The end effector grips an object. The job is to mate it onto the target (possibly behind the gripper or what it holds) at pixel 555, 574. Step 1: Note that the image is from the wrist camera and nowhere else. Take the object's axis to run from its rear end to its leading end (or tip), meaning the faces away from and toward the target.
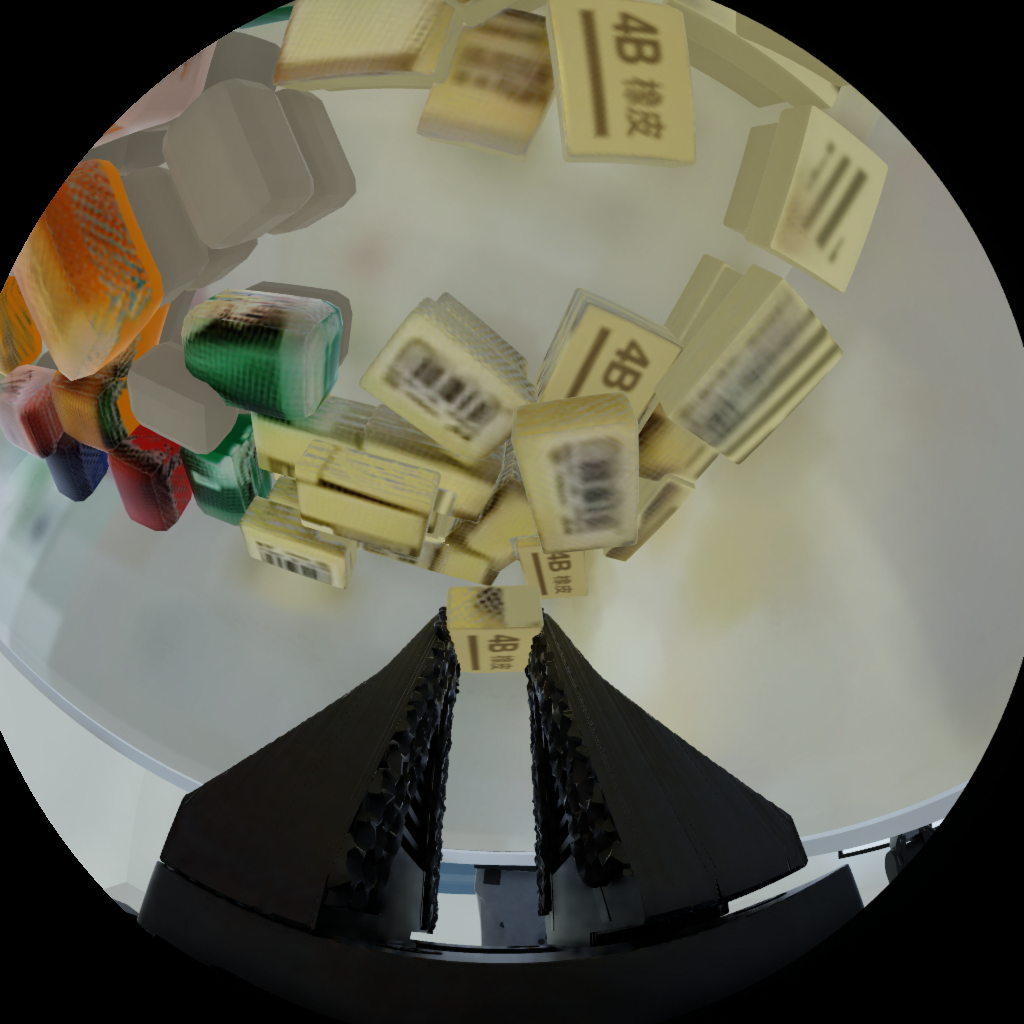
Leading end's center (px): (492, 615)
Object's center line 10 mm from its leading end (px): (494, 650)
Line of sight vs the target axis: 55.5°
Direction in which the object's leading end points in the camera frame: [-0.06, -0.75, 0.66]
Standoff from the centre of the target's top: 13.9 mm
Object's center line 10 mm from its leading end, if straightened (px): (489, 649)
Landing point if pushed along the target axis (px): (496, 571)
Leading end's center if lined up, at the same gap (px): (555, 617)

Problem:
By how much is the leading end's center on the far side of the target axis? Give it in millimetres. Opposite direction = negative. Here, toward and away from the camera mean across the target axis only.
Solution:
-0.3

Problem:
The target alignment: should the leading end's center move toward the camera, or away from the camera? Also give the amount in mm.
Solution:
Away, 0.3 mm

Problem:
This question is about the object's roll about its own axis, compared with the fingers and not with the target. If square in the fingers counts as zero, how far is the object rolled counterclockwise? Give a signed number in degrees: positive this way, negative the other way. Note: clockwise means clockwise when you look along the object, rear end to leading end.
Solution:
-0.3

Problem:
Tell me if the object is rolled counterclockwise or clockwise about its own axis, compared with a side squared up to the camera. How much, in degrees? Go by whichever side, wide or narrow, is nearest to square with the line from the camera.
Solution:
Clockwise, 1.4°

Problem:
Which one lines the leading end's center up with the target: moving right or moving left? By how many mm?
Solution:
Right, 16.5 mm

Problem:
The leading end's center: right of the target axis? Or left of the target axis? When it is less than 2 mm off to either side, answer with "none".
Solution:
Left

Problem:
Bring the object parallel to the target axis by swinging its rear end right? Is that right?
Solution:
No

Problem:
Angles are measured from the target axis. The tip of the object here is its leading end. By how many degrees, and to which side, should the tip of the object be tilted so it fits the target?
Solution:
6.4° to the right

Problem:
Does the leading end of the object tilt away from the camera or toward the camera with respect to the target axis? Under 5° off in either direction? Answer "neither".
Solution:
neither

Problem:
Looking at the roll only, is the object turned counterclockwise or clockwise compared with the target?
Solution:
Clockwise

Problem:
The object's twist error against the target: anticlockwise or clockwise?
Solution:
The twist error is clockwise.
